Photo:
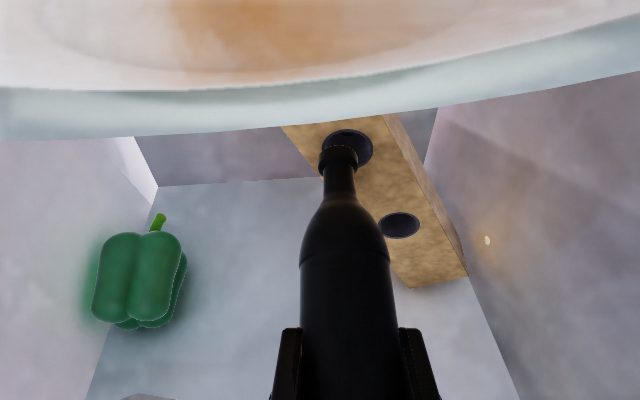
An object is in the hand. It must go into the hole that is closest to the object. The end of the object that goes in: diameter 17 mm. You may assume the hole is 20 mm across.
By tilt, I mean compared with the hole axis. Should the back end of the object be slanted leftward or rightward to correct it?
It should be slanted leftward.

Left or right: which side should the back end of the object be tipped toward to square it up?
Left

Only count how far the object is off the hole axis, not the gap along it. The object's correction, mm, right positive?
4.1 mm

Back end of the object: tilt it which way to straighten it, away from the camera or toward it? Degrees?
Toward the camera, 9°
